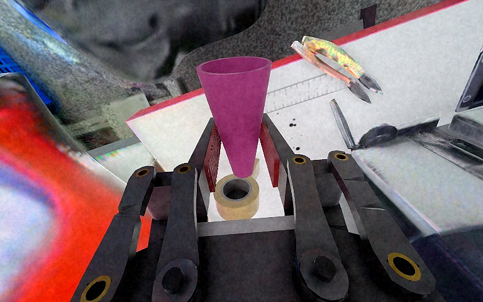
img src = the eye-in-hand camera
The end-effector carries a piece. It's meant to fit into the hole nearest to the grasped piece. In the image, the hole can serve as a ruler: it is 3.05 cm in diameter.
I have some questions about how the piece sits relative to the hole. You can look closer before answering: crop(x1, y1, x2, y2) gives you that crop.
crop(160, 70, 330, 240)
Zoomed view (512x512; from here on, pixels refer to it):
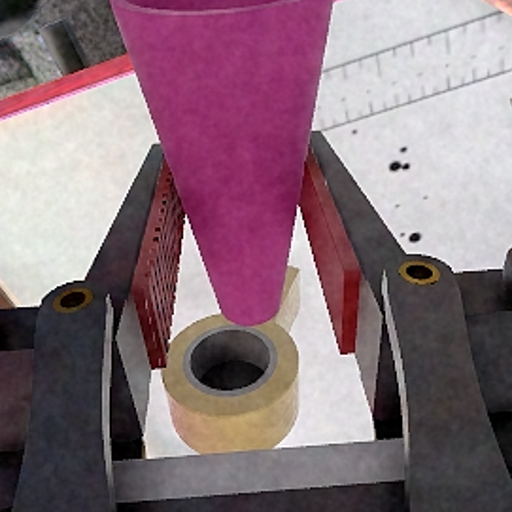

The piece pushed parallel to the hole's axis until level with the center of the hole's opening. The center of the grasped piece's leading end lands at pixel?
[254, 356]

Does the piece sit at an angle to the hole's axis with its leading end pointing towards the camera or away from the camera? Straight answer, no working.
away

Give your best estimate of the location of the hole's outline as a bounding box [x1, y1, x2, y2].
[189, 329, 270, 390]

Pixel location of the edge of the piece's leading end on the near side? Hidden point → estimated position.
[253, 326]

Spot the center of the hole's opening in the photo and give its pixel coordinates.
[229, 358]

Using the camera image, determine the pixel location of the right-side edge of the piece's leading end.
[281, 299]

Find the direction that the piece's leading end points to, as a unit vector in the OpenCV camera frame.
[0.07, 0.77, 0.63]

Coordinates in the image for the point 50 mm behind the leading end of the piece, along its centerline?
[238, 179]

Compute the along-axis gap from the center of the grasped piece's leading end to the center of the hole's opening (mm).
26.8 mm

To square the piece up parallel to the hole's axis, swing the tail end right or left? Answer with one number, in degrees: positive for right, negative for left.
1

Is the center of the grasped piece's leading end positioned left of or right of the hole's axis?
right

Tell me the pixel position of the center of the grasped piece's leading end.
[250, 302]
